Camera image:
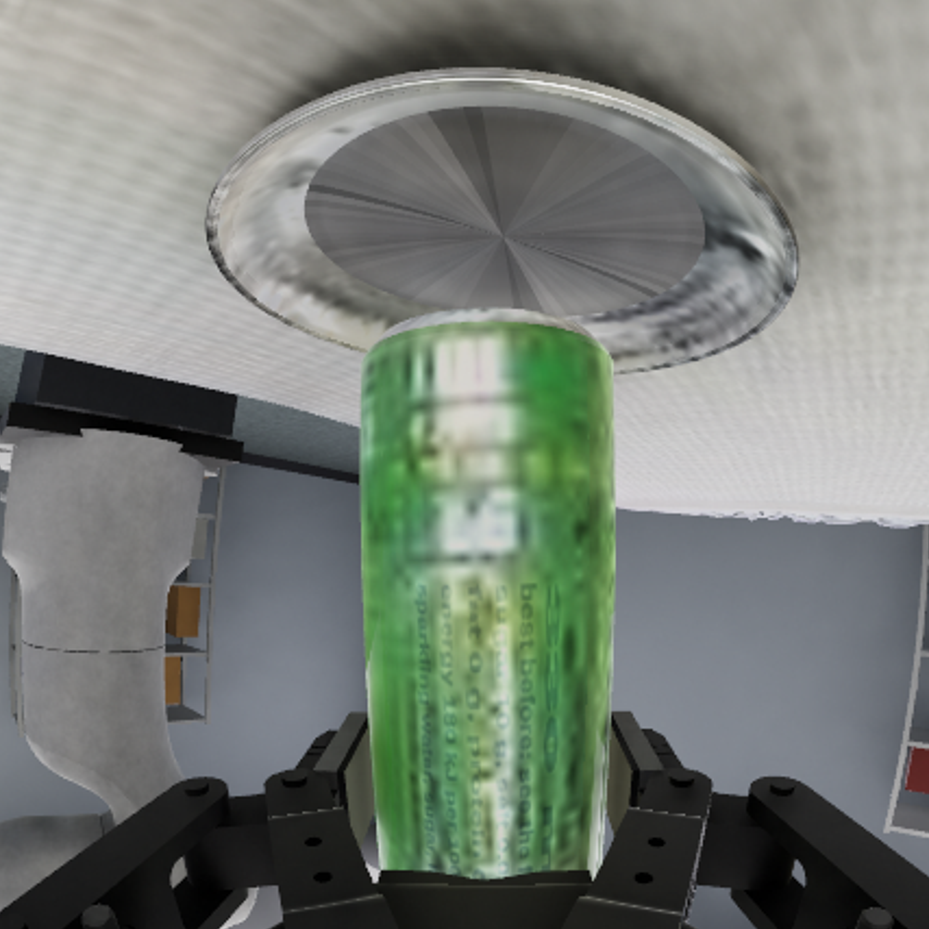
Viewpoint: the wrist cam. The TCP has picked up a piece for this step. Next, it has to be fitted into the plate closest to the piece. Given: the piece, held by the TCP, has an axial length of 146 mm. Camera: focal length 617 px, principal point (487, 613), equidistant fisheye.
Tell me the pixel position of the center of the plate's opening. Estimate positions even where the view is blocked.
(498, 283)

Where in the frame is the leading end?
(486, 342)

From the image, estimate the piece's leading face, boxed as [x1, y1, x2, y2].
[375, 305, 597, 368]

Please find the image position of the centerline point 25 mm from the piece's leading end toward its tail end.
(487, 447)

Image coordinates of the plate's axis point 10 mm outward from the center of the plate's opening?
(495, 320)

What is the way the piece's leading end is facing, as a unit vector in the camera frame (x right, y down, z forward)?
[-0.01, -0.99, -0.15]

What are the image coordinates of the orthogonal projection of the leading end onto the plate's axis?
(493, 340)

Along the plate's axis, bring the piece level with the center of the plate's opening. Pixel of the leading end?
(491, 284)

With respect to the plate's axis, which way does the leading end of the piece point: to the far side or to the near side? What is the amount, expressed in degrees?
6° to the near side

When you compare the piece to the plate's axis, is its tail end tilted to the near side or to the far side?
far side

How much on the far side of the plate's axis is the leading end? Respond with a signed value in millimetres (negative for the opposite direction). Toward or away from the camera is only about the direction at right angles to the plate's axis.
1.1

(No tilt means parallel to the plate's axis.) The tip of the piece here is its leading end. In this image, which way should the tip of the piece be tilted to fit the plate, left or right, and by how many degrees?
Right, 5 degrees

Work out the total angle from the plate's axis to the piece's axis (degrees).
8
